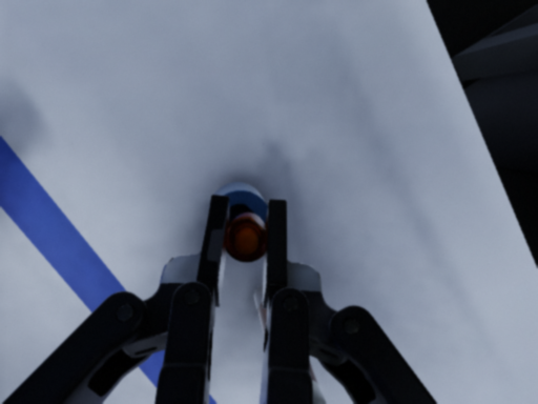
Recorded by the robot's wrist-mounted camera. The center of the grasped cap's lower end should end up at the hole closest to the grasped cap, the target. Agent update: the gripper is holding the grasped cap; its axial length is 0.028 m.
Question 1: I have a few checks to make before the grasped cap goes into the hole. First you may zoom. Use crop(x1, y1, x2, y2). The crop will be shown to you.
crop(200, 170, 310, 280)
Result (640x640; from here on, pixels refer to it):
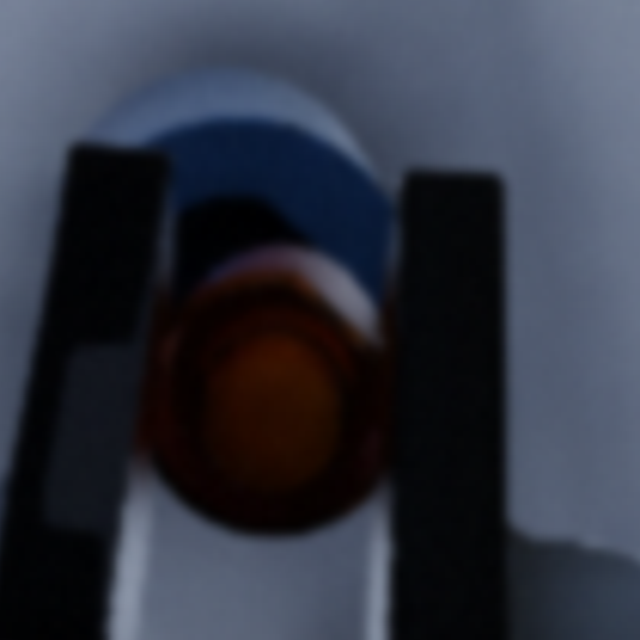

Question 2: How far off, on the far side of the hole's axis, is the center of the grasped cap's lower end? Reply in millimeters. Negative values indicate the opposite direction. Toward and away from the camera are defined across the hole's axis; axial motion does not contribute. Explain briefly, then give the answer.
Leading end at (280, 337), hole at (235, 299)
Gap along the axis ≈ 21.6 mm
Pushed straight in, it lands at (258, 269)
Its miss has a component of 22.9 px nearer to the camera
Scale that way ≈ 10.89 px/mm
Offset = 22.9 / 10.89 = 2.1 mm
Answer: -2.1

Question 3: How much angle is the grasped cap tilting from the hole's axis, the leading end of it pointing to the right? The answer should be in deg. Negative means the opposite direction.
5

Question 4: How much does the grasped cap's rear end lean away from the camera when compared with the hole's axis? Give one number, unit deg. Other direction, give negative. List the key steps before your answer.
Leading end at (280, 337)
20 mm back along its center line: (274, 395)
If it were straight, that would be at (306, 418)
The difference has a component of 30.6 px nearer to the camera
At about 13.7 px/mm, that's 30.6 / 13.7 = 2.2 mm
Its rear end leans asin(2.2 / 20) = 6° that way, so its leading end points further from the camera
Answer: -6

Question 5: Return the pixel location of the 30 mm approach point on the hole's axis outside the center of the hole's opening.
(263, 405)

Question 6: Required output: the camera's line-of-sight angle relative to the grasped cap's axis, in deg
12 degrees
